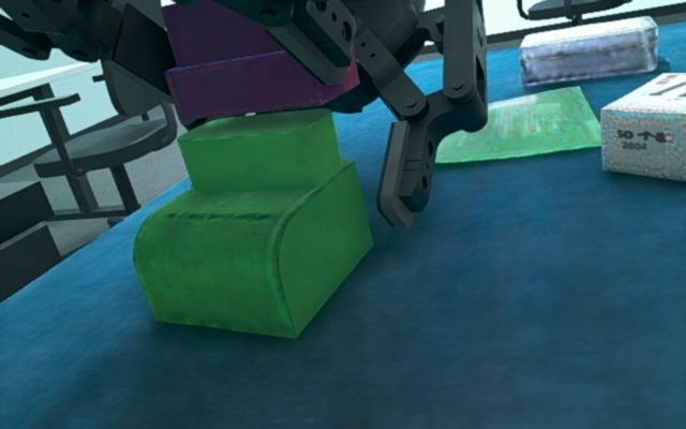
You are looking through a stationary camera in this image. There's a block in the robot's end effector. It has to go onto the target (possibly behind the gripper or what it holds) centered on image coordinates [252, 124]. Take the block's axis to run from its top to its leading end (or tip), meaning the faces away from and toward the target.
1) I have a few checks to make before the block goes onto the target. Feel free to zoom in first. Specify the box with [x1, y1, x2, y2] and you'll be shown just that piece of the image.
[110, 0, 480, 370]
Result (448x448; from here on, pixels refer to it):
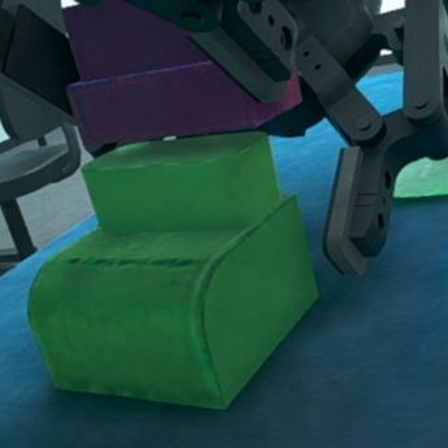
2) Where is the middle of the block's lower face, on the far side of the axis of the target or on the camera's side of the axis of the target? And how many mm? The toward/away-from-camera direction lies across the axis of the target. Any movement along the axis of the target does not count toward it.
far side, 4 mm
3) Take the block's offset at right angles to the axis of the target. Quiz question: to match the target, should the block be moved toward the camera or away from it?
Toward it
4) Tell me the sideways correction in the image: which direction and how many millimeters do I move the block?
Left, 8 mm
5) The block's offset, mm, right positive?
8 mm
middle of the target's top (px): (172, 150)
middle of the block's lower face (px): (191, 125)
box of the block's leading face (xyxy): [82, 101, 303, 148]
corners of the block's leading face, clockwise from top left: (82, 148), (142, 120), (303, 101), (254, 130)
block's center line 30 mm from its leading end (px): (165, 26)
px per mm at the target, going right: 3.2
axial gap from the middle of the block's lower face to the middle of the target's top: 5 mm
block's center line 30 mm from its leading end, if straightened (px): (165, 26)
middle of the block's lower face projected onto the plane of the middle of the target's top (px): (195, 141)
